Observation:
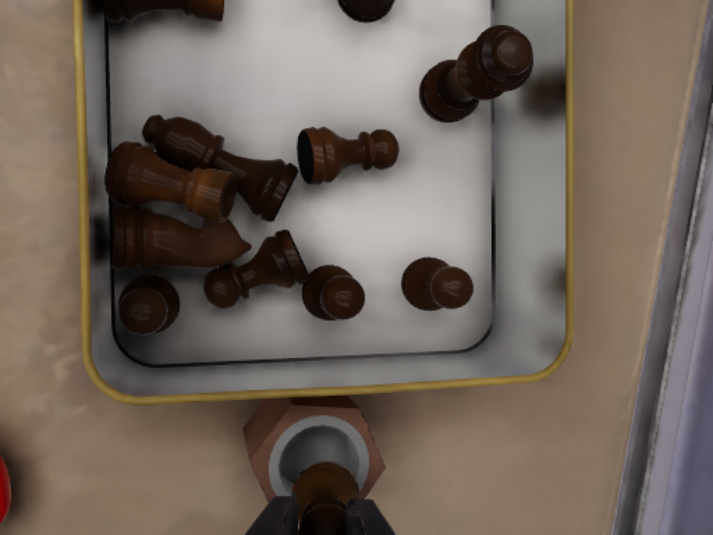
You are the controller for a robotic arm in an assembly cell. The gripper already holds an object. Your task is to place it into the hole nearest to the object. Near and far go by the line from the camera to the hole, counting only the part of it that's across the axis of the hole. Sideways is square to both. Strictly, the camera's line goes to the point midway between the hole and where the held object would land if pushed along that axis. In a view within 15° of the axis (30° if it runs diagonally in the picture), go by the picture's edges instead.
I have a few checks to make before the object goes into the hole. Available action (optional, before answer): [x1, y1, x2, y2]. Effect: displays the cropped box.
[230, 355, 410, 535]
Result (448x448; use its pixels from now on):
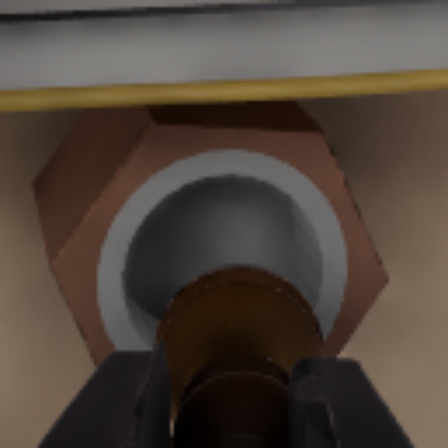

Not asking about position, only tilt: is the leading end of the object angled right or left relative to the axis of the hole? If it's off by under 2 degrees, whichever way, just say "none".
right

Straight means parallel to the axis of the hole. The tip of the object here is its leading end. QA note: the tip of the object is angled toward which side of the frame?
Right

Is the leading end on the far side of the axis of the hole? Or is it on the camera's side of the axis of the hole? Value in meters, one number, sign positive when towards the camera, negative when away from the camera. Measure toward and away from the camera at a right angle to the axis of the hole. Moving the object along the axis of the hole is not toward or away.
-0.0030

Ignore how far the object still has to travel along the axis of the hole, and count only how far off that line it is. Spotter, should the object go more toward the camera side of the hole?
Yes

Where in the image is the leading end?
[238, 339]

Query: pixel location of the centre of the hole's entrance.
[224, 275]

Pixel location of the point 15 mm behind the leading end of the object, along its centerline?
[240, 402]

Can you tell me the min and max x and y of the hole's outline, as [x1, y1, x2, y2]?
[122, 175, 322, 375]

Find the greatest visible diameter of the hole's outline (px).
208 px

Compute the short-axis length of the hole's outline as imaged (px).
192 px

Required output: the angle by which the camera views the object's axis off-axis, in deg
21 degrees

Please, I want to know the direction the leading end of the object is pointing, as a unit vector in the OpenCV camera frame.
[-0.05, -0.04, 1.00]

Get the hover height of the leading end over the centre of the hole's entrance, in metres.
0.0092 m

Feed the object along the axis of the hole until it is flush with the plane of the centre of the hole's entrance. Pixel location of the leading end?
[223, 308]
